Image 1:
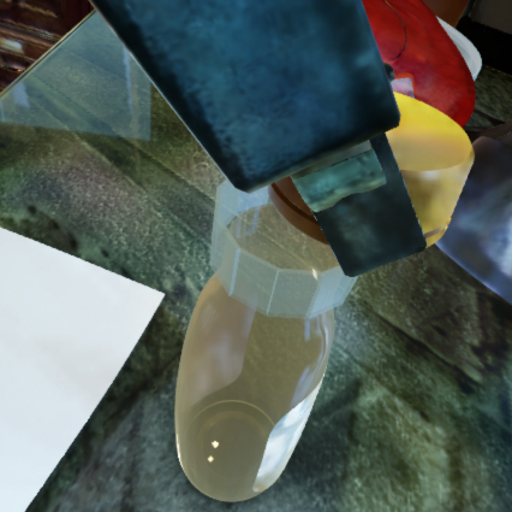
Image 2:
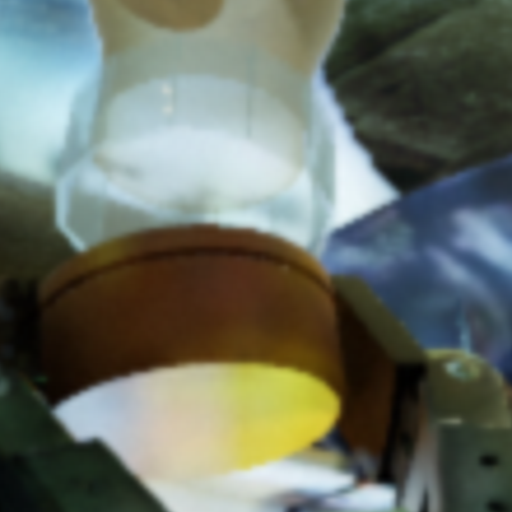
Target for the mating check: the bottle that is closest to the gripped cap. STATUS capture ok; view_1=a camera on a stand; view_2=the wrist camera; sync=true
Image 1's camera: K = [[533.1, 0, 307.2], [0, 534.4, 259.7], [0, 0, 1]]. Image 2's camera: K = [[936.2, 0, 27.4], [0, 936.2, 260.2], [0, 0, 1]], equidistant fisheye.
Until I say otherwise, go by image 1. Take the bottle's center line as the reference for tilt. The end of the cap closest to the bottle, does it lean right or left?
It leans right.

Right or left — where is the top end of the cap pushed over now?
It is pushed over to the left.

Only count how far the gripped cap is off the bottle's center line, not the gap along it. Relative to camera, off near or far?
Far

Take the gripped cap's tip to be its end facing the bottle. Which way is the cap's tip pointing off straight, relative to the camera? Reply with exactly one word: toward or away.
toward

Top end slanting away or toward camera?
away

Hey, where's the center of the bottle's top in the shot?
(297, 211)

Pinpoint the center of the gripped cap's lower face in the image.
(356, 197)

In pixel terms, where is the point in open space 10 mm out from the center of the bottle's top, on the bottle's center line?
(303, 185)

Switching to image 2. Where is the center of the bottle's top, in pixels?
(193, 221)

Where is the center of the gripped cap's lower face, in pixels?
(180, 308)

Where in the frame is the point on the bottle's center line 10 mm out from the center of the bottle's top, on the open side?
(189, 271)

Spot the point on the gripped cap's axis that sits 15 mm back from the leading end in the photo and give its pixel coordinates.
(188, 383)

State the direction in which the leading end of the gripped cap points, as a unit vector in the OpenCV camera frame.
[0.00, -0.83, 0.56]

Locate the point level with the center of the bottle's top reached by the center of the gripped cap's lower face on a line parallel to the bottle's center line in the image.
(184, 271)

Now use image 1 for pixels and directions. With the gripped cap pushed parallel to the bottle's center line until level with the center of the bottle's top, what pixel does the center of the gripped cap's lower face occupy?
(349, 216)

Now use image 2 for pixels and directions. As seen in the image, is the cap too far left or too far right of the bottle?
Too far left

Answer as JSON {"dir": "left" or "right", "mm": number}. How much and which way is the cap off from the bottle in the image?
{"dir": "left", "mm": 1}

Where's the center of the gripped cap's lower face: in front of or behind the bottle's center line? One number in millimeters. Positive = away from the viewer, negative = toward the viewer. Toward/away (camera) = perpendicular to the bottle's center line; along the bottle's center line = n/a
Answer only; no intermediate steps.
+16
